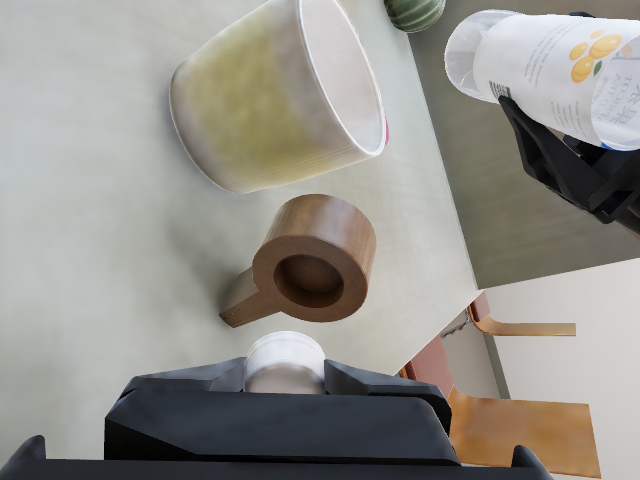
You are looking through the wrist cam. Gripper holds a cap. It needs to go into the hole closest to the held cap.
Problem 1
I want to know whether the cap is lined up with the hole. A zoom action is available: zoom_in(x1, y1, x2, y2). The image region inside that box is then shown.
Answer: zoom_in(170, 200, 400, 430)
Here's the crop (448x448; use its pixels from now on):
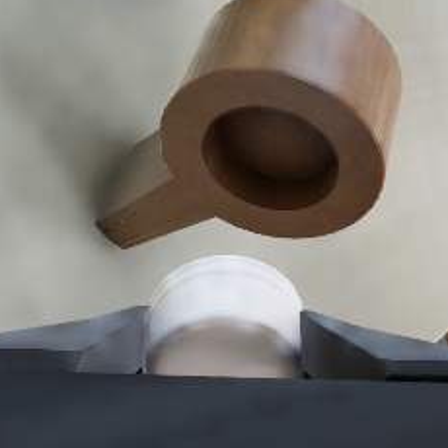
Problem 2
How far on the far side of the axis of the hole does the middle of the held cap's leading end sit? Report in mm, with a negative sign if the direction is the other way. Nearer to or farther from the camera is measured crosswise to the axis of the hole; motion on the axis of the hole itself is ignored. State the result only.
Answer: 9
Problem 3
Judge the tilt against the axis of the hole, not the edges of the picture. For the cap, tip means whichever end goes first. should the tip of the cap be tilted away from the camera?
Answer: no
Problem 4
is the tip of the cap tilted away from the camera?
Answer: yes
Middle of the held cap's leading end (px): (226, 317)
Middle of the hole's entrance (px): (269, 160)
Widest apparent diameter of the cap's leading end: 155 px
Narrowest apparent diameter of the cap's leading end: 122 px
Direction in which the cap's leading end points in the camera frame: [-0.05, -0.43, 0.90]
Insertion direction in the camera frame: [0.21, -0.61, 0.76]
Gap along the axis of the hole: 37 mm
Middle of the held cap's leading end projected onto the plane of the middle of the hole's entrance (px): (268, 189)
